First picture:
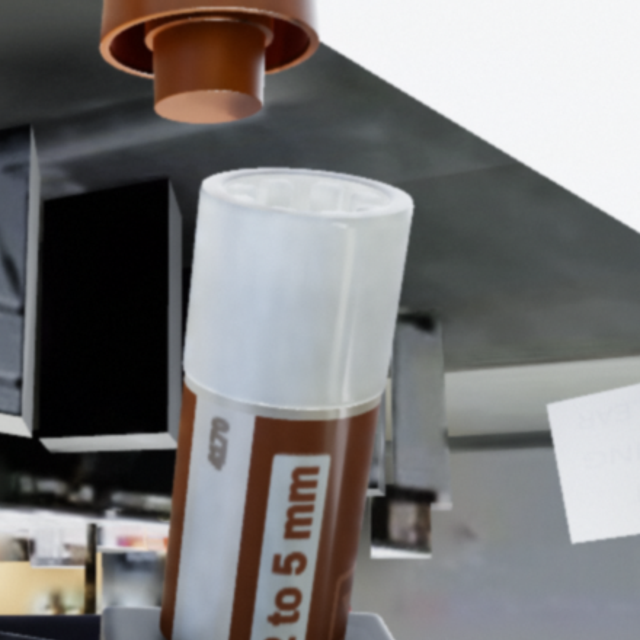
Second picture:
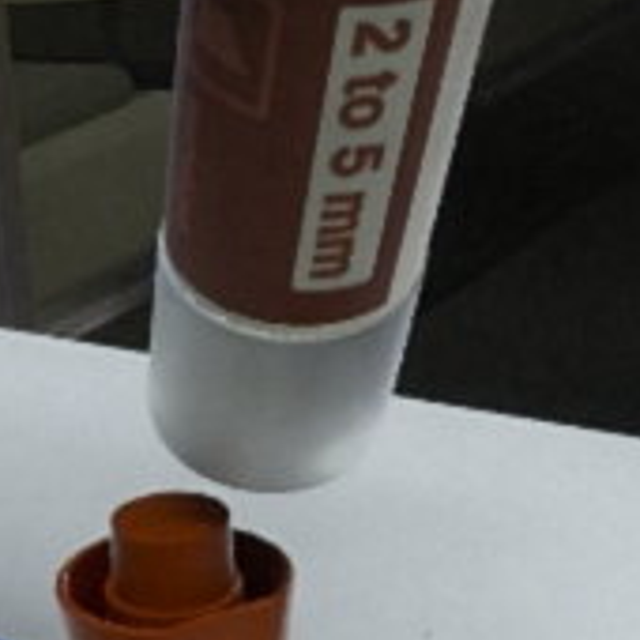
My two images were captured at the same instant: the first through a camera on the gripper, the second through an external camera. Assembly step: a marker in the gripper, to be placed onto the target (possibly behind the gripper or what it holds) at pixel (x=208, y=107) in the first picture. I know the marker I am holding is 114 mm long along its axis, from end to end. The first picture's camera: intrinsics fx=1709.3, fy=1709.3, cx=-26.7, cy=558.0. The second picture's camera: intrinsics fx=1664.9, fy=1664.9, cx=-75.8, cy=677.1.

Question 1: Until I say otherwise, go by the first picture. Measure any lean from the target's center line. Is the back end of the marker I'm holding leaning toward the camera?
No.
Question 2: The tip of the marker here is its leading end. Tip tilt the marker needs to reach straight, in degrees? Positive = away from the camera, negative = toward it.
+27.2°
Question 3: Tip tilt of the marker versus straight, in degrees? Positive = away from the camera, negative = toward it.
-27.2°
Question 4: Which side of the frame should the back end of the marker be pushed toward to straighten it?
Right
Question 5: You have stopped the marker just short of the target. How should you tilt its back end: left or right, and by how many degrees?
Right, 6.1°
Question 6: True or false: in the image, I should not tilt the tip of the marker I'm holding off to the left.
False
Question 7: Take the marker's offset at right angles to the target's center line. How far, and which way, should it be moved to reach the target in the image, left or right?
8 mm left
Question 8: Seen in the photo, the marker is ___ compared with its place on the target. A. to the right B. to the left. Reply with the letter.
A
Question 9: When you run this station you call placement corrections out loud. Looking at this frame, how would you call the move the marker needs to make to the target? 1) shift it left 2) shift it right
1
